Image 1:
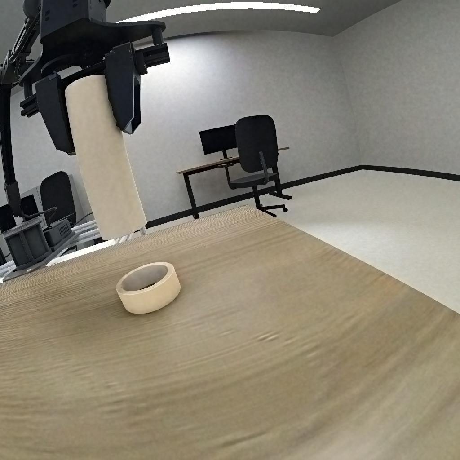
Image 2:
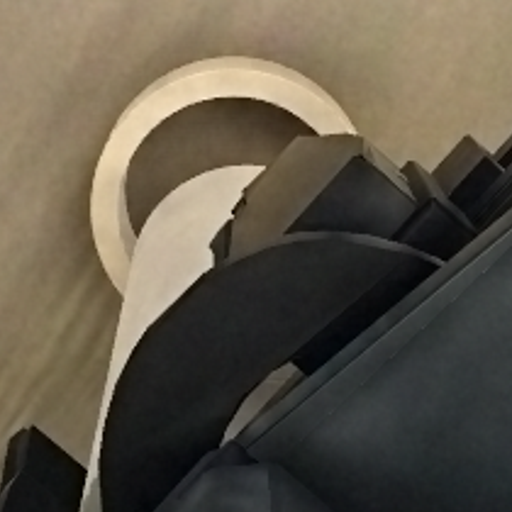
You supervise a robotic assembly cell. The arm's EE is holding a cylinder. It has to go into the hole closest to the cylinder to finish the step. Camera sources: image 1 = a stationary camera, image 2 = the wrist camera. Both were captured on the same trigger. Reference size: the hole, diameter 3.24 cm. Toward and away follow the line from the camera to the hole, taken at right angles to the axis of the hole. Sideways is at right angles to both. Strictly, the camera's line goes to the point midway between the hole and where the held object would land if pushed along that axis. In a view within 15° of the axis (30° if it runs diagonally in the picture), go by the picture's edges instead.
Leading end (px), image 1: (124, 230)
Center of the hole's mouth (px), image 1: (144, 276)
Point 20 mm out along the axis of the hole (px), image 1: (133, 248)
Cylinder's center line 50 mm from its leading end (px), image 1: (100, 148)
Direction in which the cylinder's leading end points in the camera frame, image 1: [0.22, 0.92, 0.33]
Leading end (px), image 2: (246, 278)
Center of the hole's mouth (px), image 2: (232, 210)
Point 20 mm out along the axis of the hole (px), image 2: (231, 240)
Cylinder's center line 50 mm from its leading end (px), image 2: (251, 401)
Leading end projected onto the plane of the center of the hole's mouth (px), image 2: (246, 223)
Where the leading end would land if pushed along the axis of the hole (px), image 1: (143, 278)
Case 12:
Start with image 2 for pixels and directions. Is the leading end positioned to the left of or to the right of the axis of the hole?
Right
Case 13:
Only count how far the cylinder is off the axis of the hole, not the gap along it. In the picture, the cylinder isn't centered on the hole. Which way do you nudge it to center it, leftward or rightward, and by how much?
Leftward, 2.0 mm
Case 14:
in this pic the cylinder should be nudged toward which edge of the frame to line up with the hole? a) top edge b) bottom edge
a
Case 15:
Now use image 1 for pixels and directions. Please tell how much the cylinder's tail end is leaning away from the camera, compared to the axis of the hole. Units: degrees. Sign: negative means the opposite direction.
-1
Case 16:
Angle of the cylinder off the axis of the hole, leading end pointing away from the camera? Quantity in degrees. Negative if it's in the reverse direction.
1
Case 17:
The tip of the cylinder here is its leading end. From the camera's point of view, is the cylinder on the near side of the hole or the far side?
The near side.
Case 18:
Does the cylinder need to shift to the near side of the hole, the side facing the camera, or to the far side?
far
